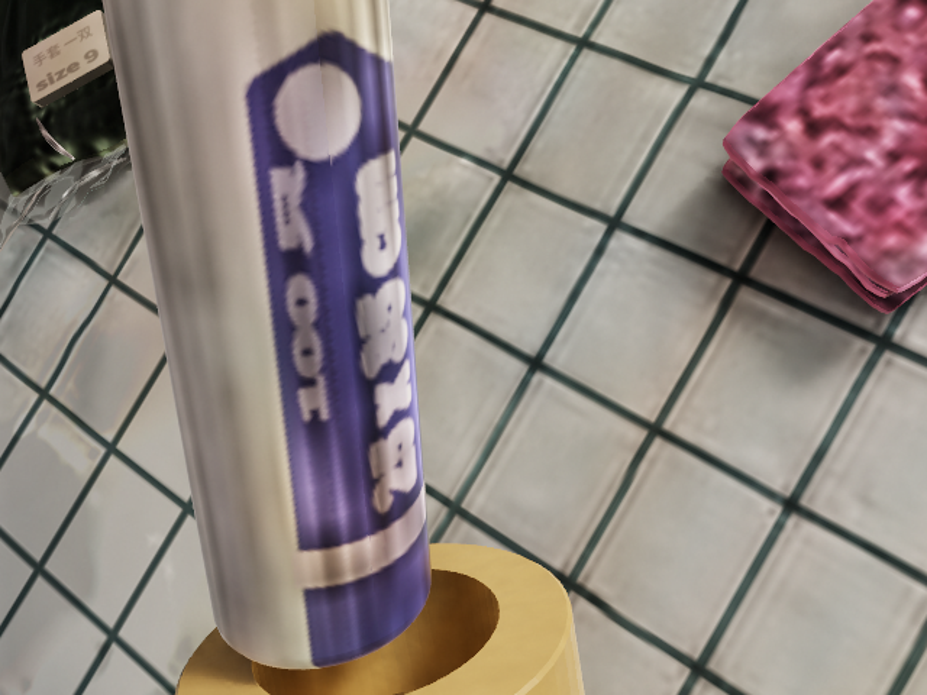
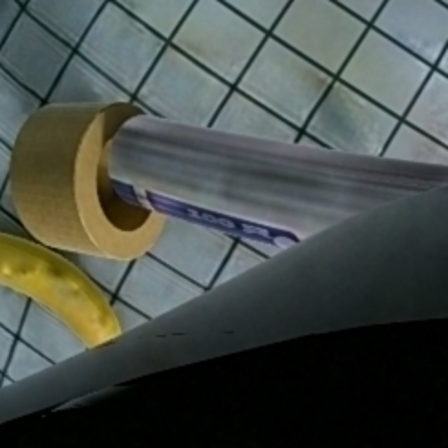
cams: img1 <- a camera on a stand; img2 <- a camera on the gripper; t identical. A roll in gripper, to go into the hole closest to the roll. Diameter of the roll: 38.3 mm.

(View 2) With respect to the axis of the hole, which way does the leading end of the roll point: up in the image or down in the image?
up
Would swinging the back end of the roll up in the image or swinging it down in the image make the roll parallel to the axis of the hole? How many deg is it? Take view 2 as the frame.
10 deg up
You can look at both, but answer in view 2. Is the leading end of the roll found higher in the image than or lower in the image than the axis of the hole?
higher
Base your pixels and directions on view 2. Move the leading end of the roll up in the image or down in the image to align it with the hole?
down
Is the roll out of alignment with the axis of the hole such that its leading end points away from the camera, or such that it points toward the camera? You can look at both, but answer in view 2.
away
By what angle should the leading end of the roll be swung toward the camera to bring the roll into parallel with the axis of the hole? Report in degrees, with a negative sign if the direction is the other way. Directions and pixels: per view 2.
6
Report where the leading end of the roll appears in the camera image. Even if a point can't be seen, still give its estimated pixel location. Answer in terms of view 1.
(326, 601)
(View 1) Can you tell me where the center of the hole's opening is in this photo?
(377, 627)
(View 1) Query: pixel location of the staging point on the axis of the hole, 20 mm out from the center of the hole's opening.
(356, 519)
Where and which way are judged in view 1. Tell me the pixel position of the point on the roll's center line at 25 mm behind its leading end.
(311, 478)
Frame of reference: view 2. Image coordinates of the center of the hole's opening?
(128, 181)
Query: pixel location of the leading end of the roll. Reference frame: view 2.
(136, 158)
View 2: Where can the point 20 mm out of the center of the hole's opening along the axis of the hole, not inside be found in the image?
(165, 183)
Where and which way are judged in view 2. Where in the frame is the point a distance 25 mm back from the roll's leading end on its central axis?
(179, 170)
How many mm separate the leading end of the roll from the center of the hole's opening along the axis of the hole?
3.9 mm
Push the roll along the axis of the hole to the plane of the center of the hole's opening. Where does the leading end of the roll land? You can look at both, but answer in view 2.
(129, 158)
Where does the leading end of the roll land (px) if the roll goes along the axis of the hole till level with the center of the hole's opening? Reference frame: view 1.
(331, 621)
